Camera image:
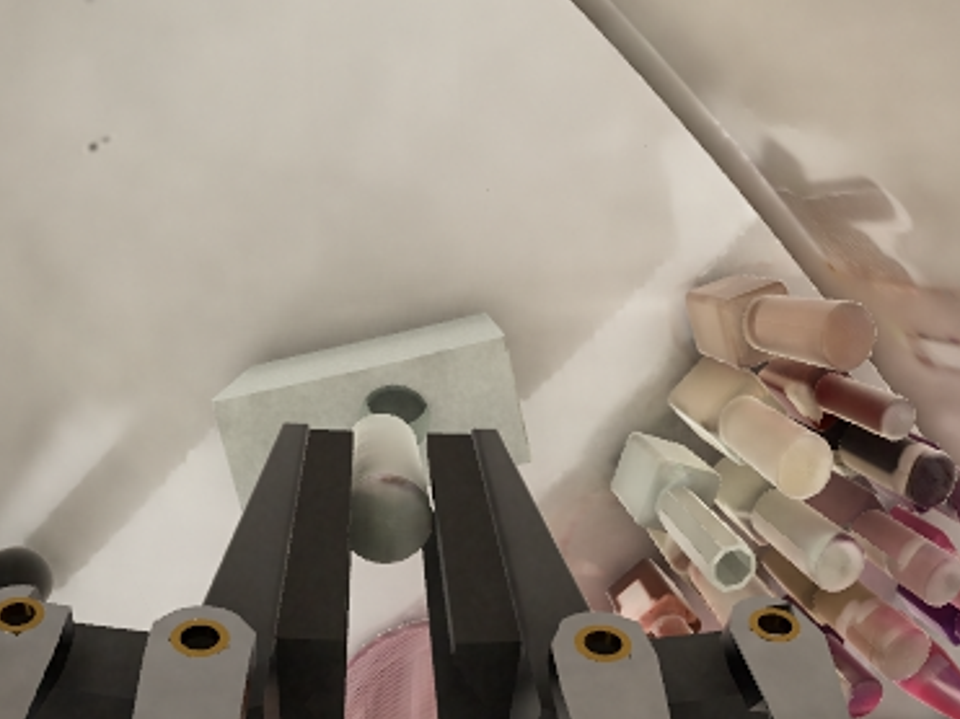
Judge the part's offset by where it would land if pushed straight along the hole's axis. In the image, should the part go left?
No
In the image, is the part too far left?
Yes
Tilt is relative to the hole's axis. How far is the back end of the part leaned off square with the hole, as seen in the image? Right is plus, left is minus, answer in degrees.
4°
